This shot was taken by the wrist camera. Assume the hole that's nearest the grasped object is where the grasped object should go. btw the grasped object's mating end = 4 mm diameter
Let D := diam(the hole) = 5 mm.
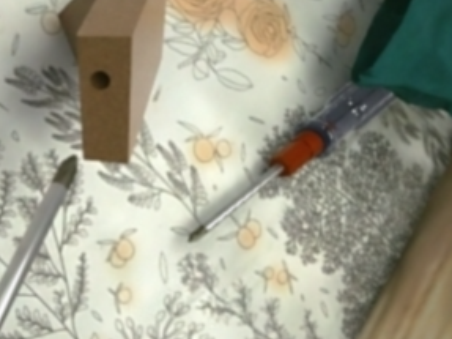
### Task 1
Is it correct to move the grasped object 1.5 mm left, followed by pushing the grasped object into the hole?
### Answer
No. Tilt the grasped object's rear end 3 degrees right and 16 degrees towards the camera, pivoting on its leading end. Then make that move, and guide it straight in.
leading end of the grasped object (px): (75, 155)
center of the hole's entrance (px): (100, 80)
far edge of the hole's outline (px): (96, 89)
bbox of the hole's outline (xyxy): [90, 70, 110, 89]
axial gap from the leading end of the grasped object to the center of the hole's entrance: 29.2 mm
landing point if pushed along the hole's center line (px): (105, 83)
